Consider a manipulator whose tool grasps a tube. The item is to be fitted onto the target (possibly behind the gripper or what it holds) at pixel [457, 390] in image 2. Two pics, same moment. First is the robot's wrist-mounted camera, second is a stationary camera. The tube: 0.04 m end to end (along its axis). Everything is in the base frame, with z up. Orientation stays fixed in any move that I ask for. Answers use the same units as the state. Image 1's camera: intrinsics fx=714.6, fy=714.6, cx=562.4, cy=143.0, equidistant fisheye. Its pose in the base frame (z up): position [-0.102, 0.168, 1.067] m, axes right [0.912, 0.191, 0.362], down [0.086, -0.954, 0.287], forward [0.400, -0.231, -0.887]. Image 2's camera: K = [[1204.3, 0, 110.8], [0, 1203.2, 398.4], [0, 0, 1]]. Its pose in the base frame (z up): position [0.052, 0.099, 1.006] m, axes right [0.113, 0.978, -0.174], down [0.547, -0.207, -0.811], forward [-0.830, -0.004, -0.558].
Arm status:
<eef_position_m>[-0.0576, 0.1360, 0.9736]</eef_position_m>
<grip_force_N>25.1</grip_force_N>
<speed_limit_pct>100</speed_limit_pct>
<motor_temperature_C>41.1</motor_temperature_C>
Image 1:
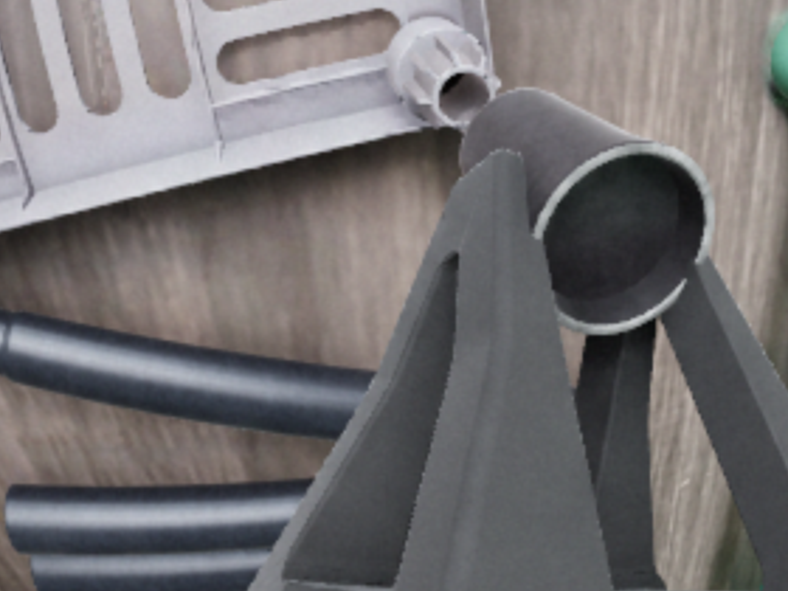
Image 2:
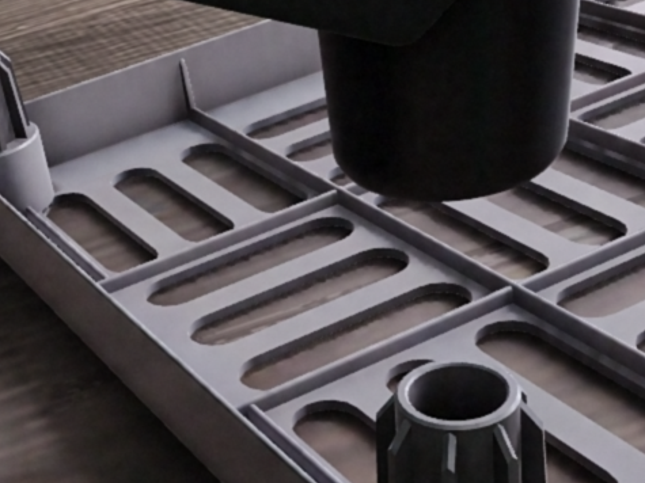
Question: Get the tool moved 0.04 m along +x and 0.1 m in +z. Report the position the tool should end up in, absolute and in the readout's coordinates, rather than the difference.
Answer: [-0.0176, 0.1360, 1.0736]
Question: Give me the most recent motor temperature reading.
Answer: 41.1 C
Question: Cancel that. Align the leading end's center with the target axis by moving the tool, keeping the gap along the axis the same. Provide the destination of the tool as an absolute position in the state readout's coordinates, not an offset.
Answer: [-0.0600, 0.1375, 0.9736]
